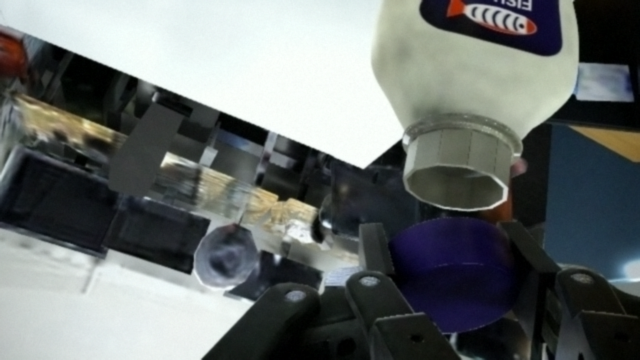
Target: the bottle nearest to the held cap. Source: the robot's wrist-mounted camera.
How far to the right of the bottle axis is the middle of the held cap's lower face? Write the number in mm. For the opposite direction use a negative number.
-0.4
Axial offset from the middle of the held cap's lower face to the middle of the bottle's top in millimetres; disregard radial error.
24.4 mm
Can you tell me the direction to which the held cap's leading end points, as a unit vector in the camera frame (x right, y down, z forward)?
[0.01, -0.71, 0.70]
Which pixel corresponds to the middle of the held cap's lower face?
(442, 256)
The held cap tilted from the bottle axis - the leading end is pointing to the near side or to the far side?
Far side
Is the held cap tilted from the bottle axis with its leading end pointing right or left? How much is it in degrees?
16° left
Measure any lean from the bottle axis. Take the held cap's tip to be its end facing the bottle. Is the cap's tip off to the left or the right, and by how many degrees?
The left, 16°
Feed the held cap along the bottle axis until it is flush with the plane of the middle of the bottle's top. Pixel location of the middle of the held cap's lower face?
(452, 188)
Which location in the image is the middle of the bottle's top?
(454, 189)
